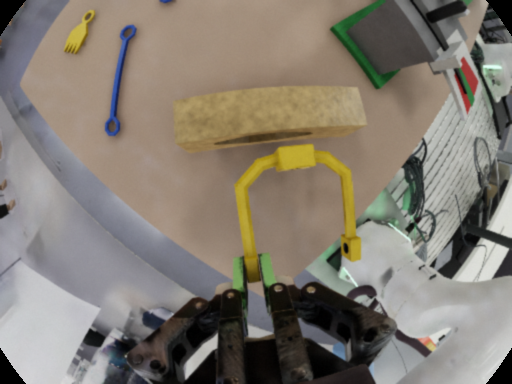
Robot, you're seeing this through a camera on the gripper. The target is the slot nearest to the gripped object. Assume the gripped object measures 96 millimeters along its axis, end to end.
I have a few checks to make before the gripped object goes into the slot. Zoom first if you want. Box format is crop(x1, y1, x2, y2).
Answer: crop(110, 40, 410, 340)
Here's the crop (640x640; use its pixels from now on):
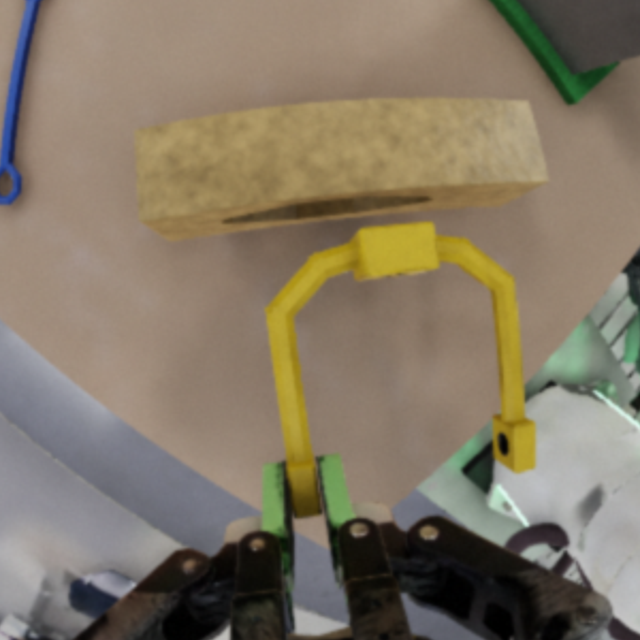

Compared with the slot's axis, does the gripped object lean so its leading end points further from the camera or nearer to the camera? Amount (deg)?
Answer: 1° nearer

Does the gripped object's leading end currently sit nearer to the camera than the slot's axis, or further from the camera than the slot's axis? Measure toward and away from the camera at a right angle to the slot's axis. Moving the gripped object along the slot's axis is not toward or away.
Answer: nearer

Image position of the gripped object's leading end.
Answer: (389, 230)

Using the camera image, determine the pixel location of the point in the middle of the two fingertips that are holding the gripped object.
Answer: (303, 483)

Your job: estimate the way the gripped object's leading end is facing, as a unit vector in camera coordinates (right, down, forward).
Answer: [-0.13, -0.99, -0.04]

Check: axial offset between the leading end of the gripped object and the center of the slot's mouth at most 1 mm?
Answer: no

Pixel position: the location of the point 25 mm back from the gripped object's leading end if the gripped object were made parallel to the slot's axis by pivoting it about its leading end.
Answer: (399, 300)

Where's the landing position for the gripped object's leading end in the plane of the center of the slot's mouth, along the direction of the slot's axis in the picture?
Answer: (382, 192)

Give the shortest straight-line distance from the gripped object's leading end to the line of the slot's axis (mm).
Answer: 24.1
